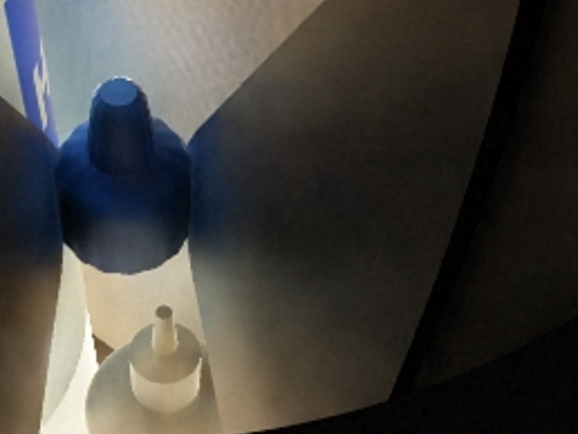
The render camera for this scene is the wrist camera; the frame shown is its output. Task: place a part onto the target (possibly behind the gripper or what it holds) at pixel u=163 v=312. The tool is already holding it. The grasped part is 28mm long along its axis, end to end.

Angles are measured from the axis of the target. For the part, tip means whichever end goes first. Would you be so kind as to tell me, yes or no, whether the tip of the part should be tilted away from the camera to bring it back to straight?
No
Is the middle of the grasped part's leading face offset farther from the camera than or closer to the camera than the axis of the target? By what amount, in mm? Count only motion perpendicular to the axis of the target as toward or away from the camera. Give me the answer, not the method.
0.2 mm closer
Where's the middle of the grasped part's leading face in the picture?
(125, 215)
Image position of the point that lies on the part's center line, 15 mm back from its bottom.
(122, 155)
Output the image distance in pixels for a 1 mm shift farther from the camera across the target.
4.7
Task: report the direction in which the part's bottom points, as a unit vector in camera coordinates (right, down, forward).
[0.06, 0.48, 0.88]
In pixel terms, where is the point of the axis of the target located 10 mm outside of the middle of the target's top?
(163, 278)
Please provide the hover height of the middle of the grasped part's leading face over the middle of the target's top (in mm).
26.7
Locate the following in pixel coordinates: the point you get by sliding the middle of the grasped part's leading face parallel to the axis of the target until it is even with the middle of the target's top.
(134, 314)
